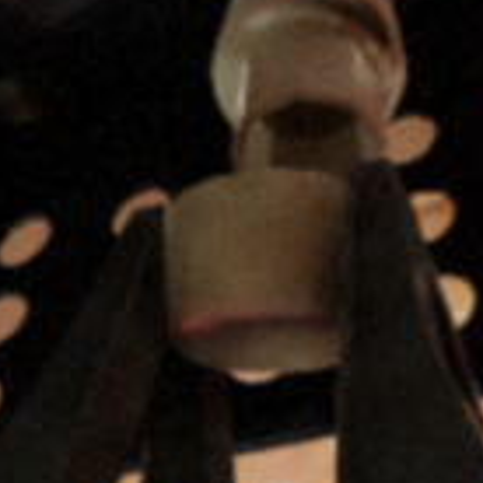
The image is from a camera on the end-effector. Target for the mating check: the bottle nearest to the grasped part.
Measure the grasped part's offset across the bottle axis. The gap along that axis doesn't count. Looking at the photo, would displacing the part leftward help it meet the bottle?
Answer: No
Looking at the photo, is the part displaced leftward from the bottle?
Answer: Yes
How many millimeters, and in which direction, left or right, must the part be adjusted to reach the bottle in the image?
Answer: 5.5 mm, right
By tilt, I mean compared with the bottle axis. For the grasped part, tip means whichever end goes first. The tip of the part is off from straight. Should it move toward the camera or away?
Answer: away
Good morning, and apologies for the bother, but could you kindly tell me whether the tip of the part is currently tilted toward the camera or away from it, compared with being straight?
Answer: Toward
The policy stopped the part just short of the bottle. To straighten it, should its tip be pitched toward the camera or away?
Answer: Its tip should be pitched away from the camera.
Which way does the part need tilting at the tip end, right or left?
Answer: Right
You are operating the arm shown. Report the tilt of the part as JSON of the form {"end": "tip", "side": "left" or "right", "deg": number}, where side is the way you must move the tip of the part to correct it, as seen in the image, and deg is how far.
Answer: {"end": "tip", "side": "right", "deg": 4}
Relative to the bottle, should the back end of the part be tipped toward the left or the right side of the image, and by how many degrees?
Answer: Toward the left side, 4 degrees
